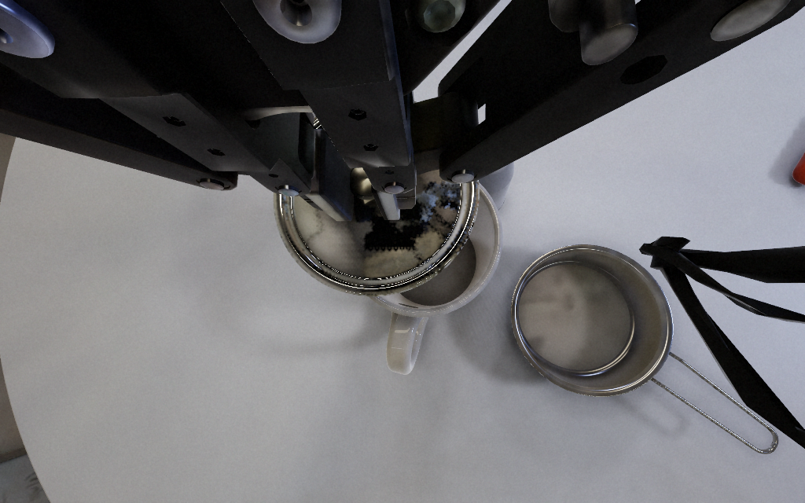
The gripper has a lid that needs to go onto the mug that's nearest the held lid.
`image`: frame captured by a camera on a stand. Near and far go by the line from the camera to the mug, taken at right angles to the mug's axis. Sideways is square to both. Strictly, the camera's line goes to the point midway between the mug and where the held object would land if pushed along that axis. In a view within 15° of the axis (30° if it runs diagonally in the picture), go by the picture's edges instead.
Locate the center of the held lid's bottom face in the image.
[374, 193]
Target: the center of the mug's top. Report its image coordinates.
[419, 235]
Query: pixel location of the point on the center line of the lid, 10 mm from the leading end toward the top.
[370, 185]
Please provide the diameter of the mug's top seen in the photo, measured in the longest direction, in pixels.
161 px
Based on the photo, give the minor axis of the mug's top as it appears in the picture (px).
154 px
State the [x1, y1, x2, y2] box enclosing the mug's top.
[343, 160, 503, 316]
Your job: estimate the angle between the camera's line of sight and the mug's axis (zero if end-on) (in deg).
14 deg
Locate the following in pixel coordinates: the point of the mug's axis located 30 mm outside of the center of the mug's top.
[412, 218]
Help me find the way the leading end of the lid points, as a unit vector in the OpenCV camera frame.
[0.08, 0.12, 0.99]
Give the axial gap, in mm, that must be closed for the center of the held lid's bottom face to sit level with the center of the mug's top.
Unclear when looking along the axis: roughly 2 to 18 mm. A look from the side would help.
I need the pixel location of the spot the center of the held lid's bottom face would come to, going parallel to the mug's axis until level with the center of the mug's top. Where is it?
[381, 203]
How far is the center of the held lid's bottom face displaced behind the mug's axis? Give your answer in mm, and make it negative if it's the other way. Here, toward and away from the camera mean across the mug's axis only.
25.3
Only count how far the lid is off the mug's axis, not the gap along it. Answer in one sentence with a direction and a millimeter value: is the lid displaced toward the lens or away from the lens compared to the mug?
It is displaced 25.3 mm away from the lens.
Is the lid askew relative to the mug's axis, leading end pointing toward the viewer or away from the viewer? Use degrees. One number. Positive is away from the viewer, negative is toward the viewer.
5
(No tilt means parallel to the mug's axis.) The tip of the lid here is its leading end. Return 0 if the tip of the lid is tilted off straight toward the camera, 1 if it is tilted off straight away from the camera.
1
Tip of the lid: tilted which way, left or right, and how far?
2° to the left
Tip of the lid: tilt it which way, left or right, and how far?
2° to the right
